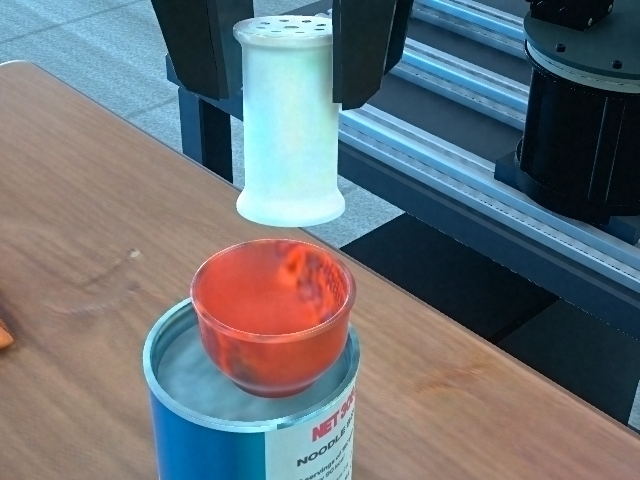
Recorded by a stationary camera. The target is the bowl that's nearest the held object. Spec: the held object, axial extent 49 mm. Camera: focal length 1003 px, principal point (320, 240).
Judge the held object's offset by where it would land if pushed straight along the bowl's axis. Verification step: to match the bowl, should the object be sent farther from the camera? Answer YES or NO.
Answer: NO
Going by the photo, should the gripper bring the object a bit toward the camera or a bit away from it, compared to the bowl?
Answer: A bit toward the camera, 1.6 mm.
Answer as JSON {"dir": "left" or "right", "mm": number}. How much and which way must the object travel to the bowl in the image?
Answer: {"dir": "left", "mm": 5.1}
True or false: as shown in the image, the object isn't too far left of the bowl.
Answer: True
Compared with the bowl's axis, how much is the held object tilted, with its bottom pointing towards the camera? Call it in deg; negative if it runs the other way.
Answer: 12
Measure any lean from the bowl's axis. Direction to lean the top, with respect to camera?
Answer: Toward the camera.
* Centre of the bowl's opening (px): (273, 285)
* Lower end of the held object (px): (291, 207)
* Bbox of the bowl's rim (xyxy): [198, 242, 348, 333]
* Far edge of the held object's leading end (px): (290, 189)
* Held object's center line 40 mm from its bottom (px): (291, 61)
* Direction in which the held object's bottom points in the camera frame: [-0.01, 0.92, 0.39]
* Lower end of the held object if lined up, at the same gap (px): (272, 210)
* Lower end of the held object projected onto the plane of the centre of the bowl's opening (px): (291, 281)
